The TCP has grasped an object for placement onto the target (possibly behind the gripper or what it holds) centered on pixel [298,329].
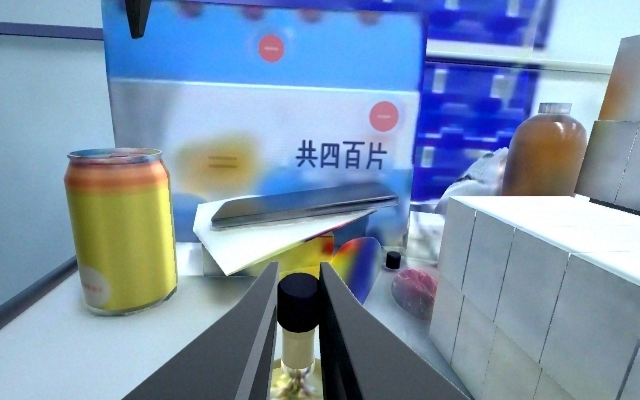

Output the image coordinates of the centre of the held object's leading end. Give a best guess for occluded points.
(299, 317)

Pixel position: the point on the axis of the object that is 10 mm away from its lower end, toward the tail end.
(299, 293)

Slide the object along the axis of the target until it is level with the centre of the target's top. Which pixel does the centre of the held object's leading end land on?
(298, 330)

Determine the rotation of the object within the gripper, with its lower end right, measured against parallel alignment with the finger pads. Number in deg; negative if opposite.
0.1

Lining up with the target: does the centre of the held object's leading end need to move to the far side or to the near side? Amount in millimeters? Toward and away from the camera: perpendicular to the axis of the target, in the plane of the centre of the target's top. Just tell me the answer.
Far side, 0.7 mm

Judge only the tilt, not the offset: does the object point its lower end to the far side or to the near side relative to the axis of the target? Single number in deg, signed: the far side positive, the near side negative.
6.1

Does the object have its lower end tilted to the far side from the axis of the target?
Yes
